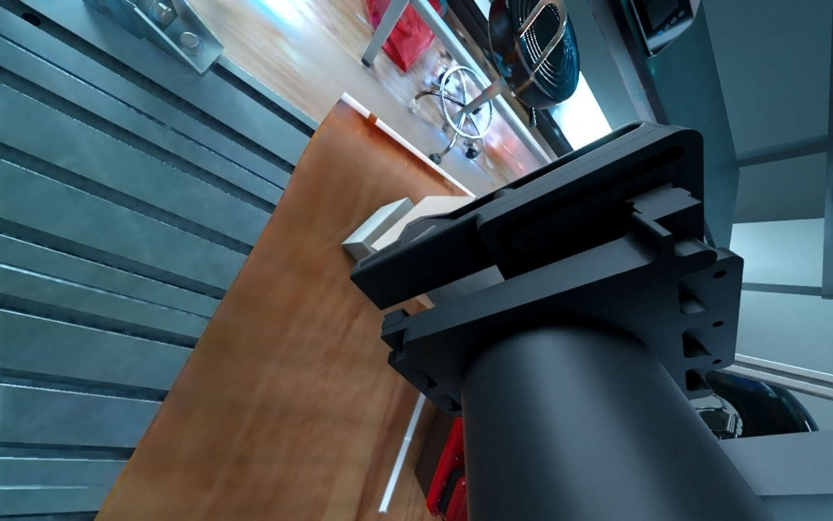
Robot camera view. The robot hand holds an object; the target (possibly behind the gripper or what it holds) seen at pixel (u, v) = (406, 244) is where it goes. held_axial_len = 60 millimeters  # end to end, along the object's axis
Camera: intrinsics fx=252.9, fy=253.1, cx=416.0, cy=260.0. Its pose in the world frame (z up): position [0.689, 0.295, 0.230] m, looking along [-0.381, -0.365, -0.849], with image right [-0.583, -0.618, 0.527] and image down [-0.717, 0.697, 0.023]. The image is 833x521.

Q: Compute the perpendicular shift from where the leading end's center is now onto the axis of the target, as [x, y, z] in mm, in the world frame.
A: [2.7, -2.8, 0.0]
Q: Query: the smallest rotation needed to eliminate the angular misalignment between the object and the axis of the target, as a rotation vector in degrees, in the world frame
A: [12, 5, 0]
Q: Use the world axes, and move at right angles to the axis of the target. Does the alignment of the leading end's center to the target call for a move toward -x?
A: no
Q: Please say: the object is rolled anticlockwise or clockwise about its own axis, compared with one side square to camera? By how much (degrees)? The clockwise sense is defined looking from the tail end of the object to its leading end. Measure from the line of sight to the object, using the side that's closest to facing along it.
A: clockwise, 28°
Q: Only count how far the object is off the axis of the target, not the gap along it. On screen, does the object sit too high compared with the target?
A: No
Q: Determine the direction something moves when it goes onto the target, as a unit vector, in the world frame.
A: [0.00, 0.00, -1.00]
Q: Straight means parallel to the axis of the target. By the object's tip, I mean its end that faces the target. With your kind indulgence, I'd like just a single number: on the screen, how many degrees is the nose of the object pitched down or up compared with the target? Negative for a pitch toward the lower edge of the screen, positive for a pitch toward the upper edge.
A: +11°
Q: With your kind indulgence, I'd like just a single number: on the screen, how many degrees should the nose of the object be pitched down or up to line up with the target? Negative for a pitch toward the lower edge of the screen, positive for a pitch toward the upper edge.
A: -11°
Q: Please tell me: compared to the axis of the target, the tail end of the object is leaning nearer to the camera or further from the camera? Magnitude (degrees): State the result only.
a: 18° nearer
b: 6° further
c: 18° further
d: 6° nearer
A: d
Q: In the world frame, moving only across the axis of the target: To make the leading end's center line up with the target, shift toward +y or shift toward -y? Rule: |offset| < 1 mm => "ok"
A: -y
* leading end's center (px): (420, 248)
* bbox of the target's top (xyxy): [360, 196, 444, 292]
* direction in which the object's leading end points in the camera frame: [-0.44, -0.23, 0.87]
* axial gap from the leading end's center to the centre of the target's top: 2.2 cm
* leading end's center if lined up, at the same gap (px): (420, 243)
